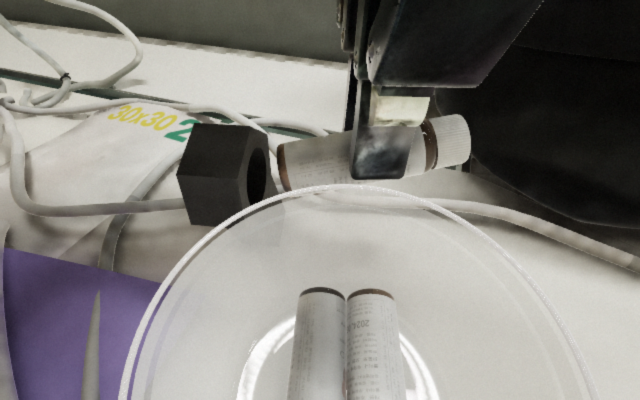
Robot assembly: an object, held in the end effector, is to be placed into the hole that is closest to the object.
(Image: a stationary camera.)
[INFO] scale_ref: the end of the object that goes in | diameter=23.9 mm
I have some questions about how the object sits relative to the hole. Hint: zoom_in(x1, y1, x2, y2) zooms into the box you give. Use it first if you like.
zoom_in(190, 20, 520, 350)
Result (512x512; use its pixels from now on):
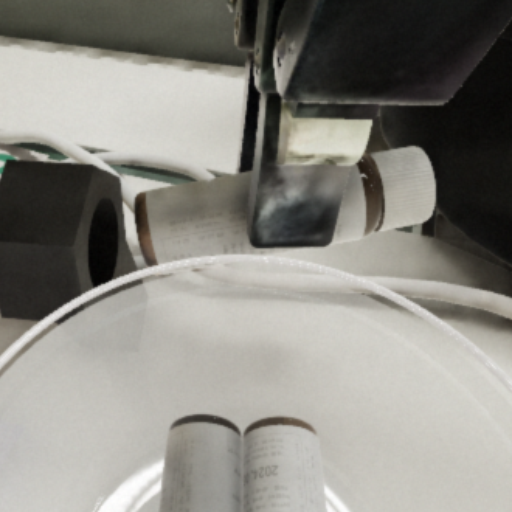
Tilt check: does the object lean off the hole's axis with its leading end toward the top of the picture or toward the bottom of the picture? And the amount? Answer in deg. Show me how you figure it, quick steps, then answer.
Leading end at [142, 235]
50 mm back along its center line: [319, 202]
If it were straight, that would be at [323, 247]
The difference has a component of 45.8 px toward the top of the picture
At about 3.68 px/mm, that's 45.8 / 3.68 = 12.4 mm
Its tail end leans asin(12.4 / 50) = 14° that way, so its leading end points toward the bottom of the picture
Final answer: down, 14°
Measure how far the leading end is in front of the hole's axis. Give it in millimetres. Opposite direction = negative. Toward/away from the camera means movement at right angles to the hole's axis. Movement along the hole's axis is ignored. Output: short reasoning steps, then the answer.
Leading end at [142, 235], hole at [104, 245]
Gap along the axis ≈ 11.6 mm
Pushed straight in, it lands at [103, 232]
Its miss has a component of 2.4 px toward the viewer
Scale that way ≈ 1.09 px/mm
Offset = 2.4 / 1.09 = 2.2 mm
Final answer: +2.2
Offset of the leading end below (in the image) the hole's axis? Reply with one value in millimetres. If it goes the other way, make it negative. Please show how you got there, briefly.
Leading end at [142, 235], hole at [104, 245]
Gap along the axis ≈ 11.6 mm
Pushed straight in, it lands at [103, 232]
Its miss has a component of 13.1 px toward the top of the picture
Scale that way ≈ 3.49 px/mm
Offset = 13.1 / 3.49 = 3.8 mm
Final answer: -3.8
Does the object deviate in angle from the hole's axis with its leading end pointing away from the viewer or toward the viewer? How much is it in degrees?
toward, 4°
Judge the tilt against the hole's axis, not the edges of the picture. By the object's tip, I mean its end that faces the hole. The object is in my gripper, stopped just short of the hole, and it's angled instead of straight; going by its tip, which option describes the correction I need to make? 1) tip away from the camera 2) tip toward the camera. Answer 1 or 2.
1
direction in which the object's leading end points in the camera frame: [-0.98, 0.18, 0.05]
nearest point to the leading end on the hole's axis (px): [143, 248]
